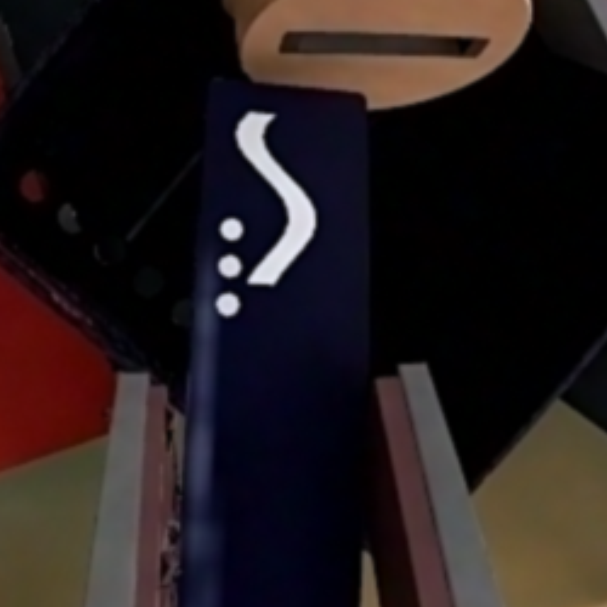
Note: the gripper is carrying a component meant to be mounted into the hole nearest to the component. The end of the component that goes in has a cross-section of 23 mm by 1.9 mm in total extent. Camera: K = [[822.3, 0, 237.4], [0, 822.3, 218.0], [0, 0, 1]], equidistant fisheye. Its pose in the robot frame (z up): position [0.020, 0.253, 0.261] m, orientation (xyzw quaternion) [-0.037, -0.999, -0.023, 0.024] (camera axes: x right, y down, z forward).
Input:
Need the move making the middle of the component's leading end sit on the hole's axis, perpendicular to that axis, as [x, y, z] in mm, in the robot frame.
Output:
[-15.1, -0.8, 1.9]
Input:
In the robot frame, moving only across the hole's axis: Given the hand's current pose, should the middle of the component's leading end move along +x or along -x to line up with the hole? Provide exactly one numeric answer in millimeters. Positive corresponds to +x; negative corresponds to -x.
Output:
-15
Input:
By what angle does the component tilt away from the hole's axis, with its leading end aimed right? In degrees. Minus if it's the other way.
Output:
+7
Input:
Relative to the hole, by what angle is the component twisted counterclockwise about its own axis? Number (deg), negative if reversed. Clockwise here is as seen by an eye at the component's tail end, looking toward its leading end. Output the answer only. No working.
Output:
+2
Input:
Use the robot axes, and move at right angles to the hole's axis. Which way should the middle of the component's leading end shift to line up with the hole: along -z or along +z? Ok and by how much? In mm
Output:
2 mm +z
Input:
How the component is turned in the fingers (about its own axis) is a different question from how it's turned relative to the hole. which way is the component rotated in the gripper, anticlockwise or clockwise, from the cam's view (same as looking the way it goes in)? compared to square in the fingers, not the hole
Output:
clockwise
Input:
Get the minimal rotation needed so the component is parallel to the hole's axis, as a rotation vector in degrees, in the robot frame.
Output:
[1, -3, 7]
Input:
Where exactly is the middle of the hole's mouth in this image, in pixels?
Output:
(387,44)
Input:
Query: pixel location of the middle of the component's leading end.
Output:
(287,86)
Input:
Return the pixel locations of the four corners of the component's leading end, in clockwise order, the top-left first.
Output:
(207,76), (367,91), (364,97), (206,82)
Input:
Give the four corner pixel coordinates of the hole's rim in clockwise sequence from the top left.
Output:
(304,33), (475,38), (462,55), (296,51)
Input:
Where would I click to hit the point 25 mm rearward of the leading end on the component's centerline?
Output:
(283,257)
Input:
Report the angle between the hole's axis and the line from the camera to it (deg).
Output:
60
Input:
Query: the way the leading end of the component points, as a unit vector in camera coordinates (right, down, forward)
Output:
[0.04, -0.95, 0.31]
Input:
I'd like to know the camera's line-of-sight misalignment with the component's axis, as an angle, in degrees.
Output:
63
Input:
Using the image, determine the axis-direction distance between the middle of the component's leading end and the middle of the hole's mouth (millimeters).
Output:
5
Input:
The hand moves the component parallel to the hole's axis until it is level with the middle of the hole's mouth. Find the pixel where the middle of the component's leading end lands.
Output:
(283,56)
